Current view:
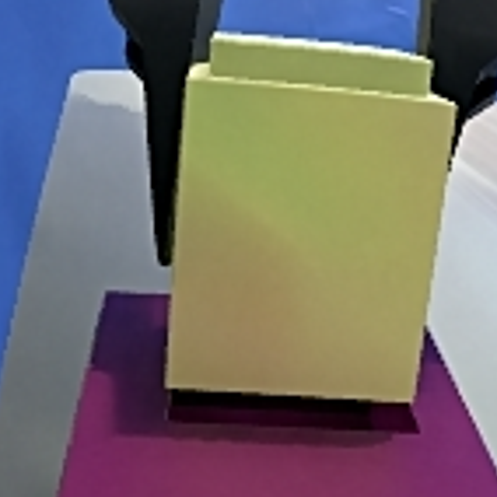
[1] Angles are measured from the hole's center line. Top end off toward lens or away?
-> away
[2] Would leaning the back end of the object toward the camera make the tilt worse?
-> No
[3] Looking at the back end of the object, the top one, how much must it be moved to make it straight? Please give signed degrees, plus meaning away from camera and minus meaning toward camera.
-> -4.8°
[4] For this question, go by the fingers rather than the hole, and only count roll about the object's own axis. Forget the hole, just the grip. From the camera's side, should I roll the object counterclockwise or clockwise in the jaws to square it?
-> clockwise
